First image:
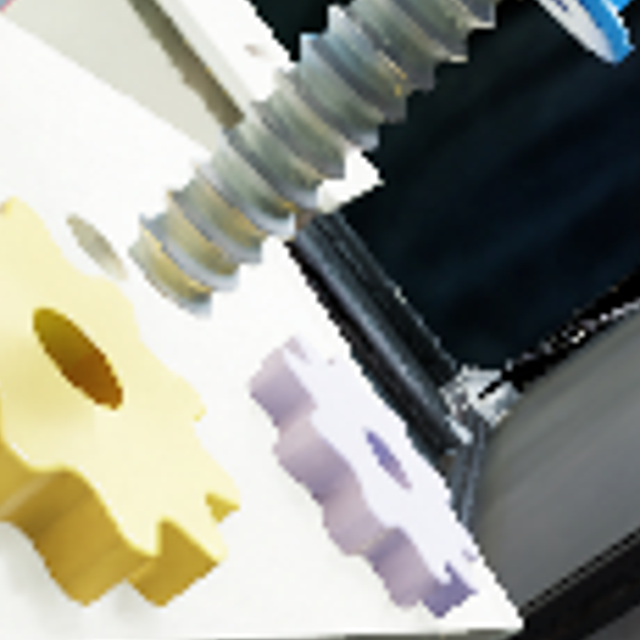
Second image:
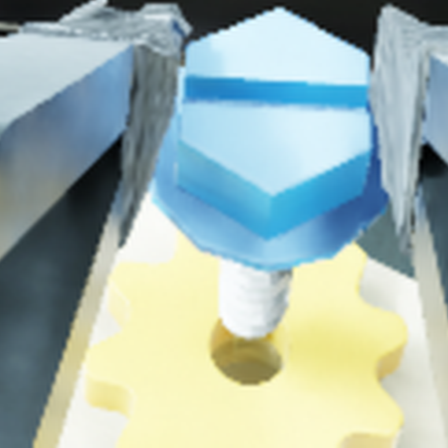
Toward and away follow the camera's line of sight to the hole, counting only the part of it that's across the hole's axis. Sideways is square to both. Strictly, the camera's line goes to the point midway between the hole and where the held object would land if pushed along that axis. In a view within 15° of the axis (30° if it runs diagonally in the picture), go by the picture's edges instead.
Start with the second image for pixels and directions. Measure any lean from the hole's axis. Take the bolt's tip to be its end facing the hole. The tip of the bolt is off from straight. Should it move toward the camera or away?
toward
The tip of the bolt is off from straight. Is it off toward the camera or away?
away
